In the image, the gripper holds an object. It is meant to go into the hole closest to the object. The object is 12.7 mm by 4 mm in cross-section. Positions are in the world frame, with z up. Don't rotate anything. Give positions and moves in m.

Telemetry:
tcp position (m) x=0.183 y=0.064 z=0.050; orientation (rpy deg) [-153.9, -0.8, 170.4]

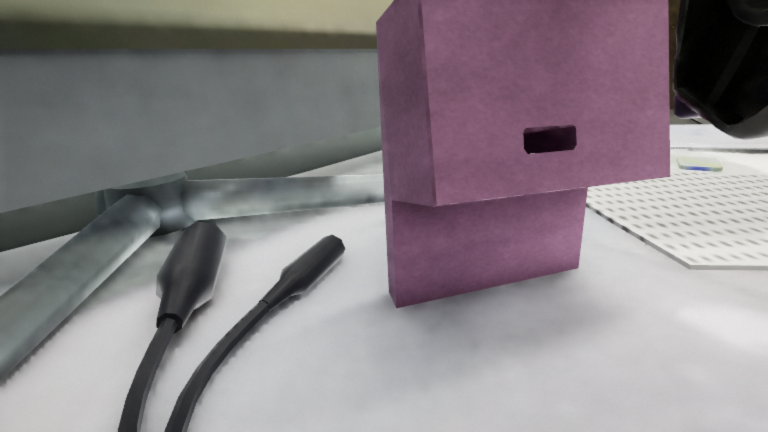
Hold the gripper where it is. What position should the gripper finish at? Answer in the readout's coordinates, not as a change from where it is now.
x=0.183 y=0.064 z=0.050

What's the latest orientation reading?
[-153.9, -0.8, 170.4]
